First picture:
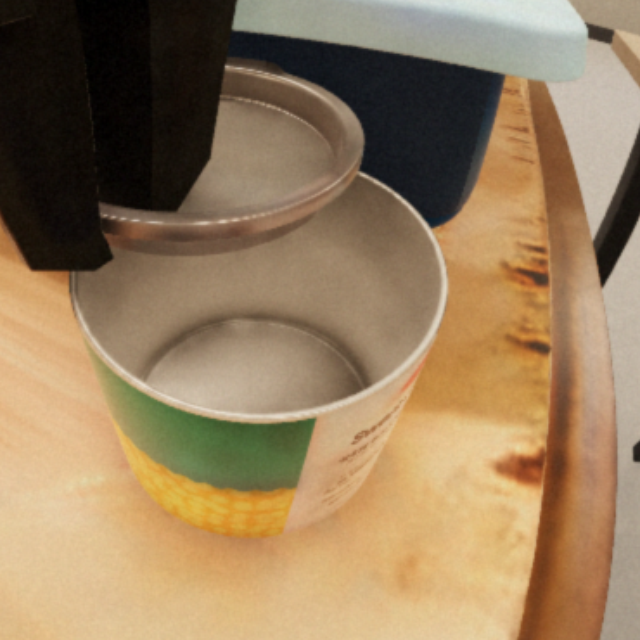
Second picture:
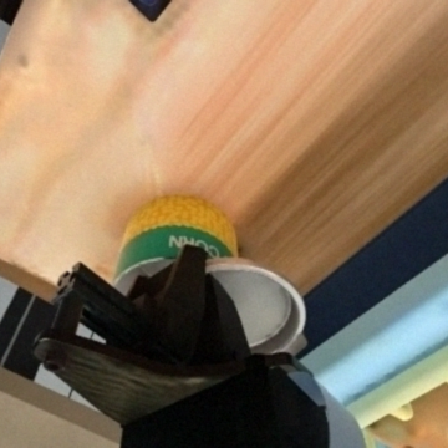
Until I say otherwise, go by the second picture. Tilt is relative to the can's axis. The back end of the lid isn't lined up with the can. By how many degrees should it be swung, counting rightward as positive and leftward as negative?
-1.8°
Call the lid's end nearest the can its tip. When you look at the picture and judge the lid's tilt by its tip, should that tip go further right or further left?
The tip should go further right.
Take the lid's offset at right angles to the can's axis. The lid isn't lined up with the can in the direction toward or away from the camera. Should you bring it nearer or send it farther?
Farther
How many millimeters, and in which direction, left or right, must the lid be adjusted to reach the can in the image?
22.8 mm, left
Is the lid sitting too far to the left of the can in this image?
No
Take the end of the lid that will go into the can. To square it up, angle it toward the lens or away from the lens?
Away from the lens
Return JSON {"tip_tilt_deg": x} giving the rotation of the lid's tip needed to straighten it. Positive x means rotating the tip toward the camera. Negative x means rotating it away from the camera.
{"tip_tilt_deg": -2.6}
